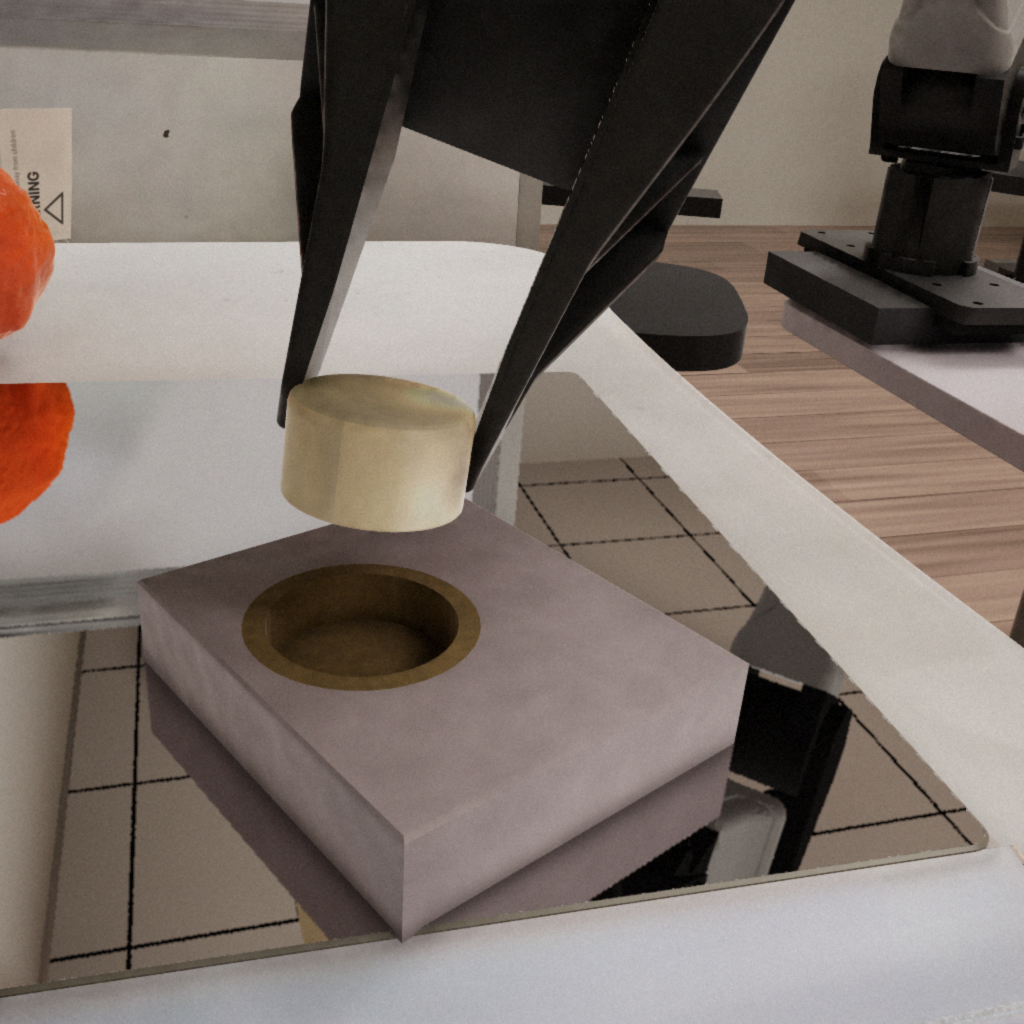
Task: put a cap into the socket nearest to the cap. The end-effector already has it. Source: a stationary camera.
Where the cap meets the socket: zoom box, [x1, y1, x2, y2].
[100, 240, 590, 730]
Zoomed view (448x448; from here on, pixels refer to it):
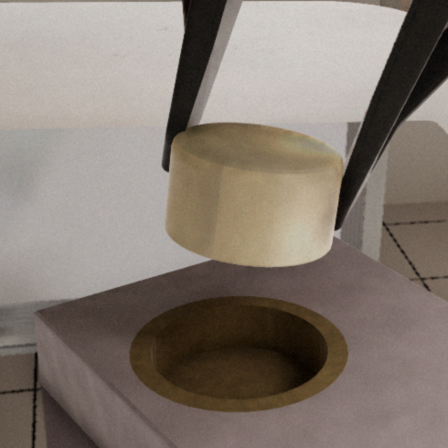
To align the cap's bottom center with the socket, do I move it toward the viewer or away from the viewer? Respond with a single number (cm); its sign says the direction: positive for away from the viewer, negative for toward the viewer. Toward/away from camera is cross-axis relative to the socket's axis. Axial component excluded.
-0.12
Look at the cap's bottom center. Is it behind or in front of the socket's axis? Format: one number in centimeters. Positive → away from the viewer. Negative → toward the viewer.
+0.12
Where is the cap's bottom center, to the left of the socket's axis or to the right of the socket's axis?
right
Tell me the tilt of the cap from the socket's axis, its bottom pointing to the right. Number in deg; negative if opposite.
-6
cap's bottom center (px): (249, 234)
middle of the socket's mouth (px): (240, 348)
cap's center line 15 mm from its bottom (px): (258, 154)
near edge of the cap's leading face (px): (249, 267)
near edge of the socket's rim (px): (239, 399)
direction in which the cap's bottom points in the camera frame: [-0.16, 0.92, 0.35]
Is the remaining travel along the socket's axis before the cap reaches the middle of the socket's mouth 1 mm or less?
no
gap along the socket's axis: 2.34 cm
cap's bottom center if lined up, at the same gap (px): (240, 237)
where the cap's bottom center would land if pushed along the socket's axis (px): (248, 345)
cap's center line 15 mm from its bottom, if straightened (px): (249, 156)
